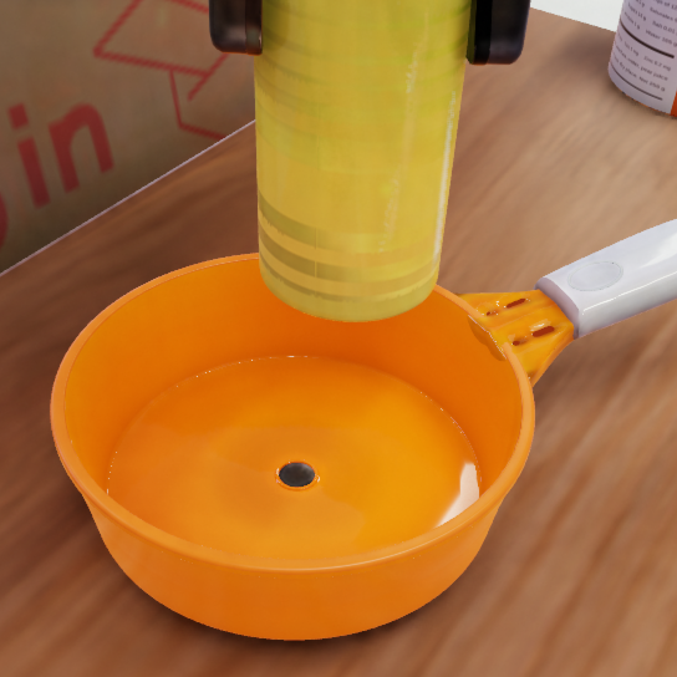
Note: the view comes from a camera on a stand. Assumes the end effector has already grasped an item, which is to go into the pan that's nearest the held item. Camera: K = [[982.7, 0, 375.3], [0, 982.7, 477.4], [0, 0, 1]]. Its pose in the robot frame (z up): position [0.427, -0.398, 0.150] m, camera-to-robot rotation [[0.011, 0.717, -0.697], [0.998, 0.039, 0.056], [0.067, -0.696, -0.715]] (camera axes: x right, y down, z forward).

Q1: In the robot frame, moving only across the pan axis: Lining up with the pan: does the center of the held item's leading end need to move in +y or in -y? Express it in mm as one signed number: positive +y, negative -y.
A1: -8
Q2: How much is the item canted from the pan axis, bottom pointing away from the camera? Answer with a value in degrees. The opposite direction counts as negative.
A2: 1
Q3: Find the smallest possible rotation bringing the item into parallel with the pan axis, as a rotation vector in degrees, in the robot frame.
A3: [0, -1, 0]
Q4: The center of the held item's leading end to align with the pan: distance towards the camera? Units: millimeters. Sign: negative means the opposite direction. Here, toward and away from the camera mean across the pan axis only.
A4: -4
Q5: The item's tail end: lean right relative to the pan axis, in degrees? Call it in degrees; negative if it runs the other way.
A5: 0
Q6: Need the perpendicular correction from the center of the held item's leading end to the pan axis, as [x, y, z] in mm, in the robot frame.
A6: [-3.5, -8.3, 0.0]
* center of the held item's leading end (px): [349, 269]
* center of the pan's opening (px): [297, 384]
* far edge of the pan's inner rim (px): [305, 257]
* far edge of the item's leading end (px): [349, 220]
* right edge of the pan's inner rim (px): [520, 393]
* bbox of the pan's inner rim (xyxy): [64, 257, 521, 557]
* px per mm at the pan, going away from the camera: 3.5
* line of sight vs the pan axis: 50°
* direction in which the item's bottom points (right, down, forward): [-0.06, 0.69, 0.72]
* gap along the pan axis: 28 mm
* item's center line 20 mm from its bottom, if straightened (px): [355, 156]
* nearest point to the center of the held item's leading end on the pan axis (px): [299, 255]
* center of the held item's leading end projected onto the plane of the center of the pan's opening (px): [341, 398]
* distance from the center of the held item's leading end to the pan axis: 9 mm
